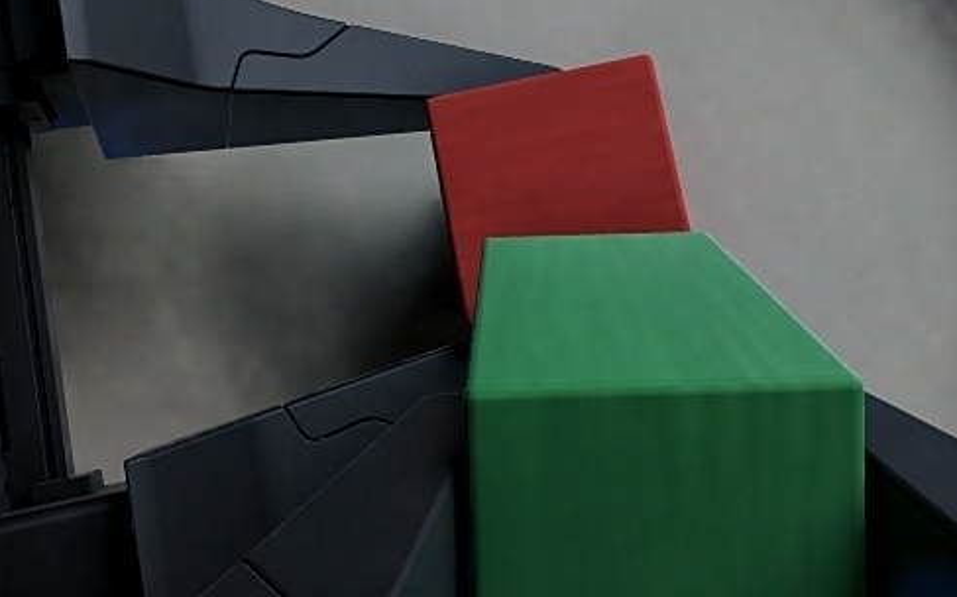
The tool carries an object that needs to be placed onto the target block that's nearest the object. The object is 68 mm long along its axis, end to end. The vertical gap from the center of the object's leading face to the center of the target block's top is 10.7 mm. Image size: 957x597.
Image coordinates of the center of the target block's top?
(559,189)
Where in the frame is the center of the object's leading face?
(598,347)
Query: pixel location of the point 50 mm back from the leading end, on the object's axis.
(641,491)
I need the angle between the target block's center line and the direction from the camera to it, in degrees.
6°
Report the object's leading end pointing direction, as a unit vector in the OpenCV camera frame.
[-0.01, -0.07, 1.00]
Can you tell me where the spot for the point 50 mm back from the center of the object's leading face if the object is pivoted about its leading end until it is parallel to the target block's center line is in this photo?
(586,362)
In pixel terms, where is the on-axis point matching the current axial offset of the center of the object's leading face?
(555,180)
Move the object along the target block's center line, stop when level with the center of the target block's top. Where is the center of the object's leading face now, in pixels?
(599,345)
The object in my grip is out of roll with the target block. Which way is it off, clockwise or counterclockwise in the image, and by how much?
Clockwise, by 10°.
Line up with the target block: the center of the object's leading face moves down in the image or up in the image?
Up
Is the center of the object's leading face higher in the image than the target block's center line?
No
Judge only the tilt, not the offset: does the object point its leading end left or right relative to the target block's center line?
Left
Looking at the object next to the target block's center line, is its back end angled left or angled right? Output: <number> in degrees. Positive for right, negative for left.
5
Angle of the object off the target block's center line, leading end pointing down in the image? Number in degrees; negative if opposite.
-12
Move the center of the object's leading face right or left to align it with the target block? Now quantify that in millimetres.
Left, 5 mm
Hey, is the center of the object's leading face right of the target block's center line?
Yes
